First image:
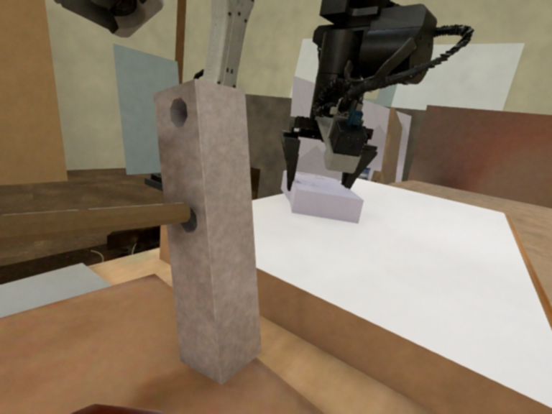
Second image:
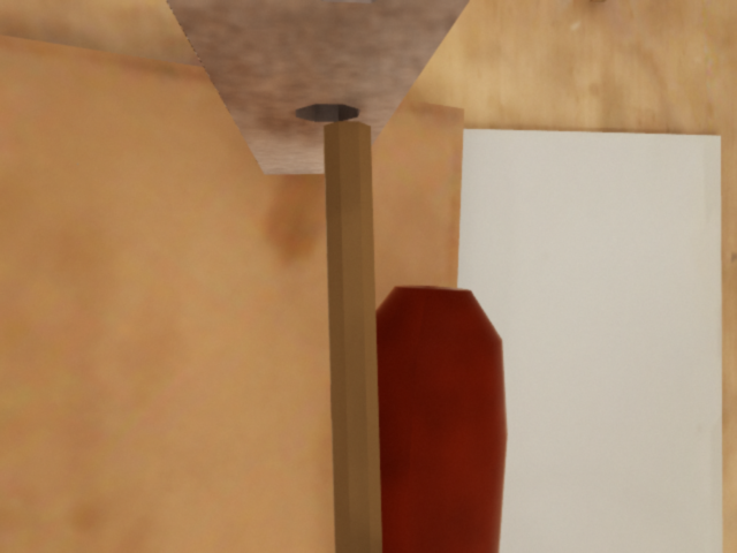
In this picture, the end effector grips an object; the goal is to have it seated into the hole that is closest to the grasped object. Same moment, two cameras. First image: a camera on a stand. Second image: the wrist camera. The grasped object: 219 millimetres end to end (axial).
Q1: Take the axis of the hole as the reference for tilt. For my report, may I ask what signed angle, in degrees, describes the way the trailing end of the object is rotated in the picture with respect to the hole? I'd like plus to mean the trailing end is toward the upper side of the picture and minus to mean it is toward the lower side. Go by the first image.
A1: +4°
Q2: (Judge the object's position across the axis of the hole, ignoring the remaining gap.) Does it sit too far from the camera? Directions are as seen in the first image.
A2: No.
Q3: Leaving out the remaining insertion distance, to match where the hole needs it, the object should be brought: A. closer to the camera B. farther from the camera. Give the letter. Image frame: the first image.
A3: B
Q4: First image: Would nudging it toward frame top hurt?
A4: Yes
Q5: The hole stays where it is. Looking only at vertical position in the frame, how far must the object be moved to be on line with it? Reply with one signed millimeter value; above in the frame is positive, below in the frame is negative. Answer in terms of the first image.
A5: -3.7 mm
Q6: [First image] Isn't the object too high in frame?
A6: Yes
